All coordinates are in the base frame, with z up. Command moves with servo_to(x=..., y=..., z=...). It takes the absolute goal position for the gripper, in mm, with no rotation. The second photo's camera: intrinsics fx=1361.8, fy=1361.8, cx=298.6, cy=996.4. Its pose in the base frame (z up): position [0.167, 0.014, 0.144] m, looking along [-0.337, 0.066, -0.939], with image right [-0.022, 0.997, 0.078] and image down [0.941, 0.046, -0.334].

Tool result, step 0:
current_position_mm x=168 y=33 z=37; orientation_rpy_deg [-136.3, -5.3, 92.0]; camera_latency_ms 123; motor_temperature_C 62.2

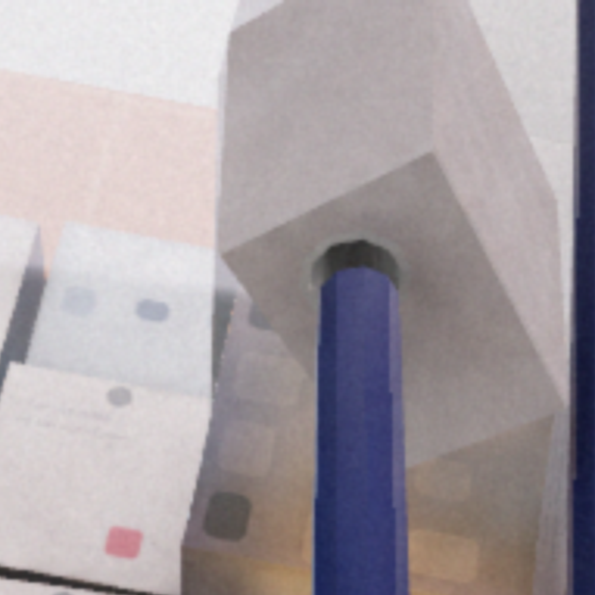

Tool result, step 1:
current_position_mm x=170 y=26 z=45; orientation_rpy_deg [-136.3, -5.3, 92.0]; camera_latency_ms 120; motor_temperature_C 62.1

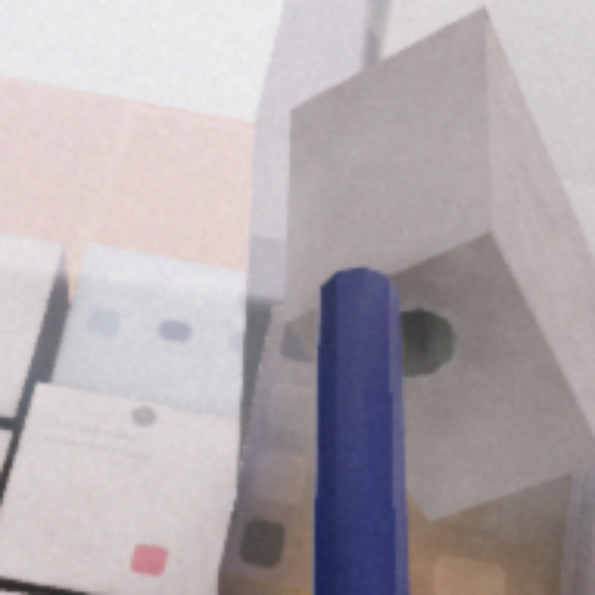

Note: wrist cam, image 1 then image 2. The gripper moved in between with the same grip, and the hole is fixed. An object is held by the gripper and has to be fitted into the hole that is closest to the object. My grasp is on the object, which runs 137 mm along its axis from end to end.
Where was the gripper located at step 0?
x=168 y=33 z=37

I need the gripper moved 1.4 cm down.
servo_to(x=170, y=26, z=31)
